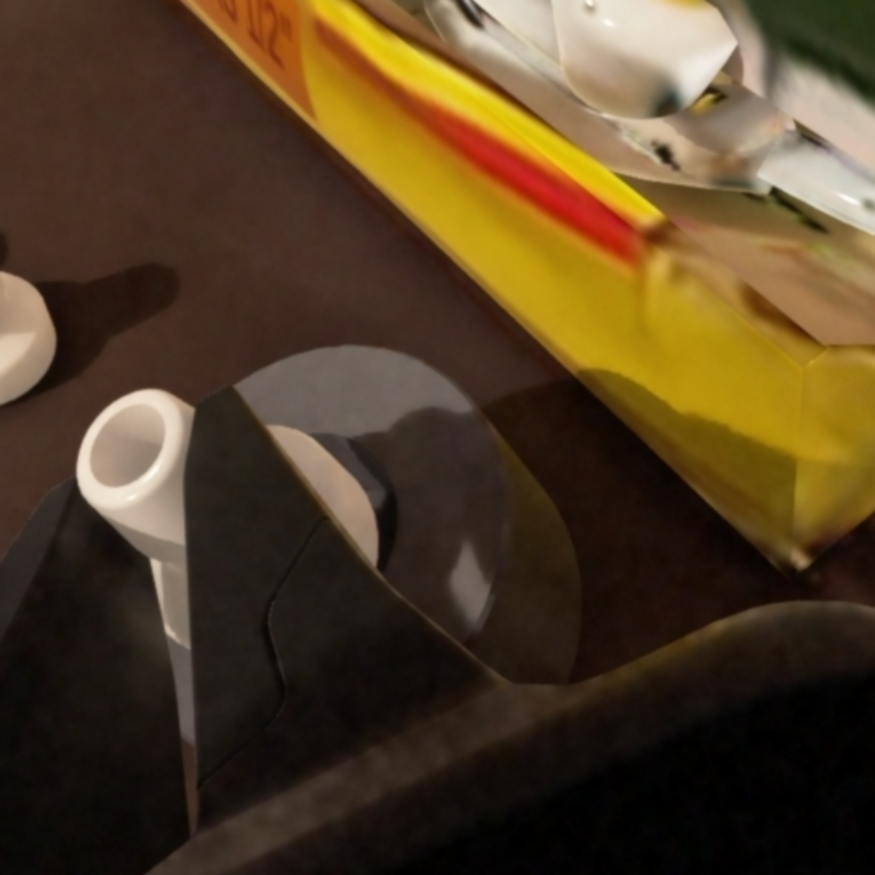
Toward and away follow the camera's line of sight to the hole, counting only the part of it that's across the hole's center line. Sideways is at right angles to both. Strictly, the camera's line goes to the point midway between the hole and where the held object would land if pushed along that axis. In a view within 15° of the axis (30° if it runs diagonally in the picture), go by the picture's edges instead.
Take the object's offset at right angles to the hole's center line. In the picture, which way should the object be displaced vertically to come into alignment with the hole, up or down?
Up

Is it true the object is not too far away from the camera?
Yes

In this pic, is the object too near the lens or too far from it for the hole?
Too near

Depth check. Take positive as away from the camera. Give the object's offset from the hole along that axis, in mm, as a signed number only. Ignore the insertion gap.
-7
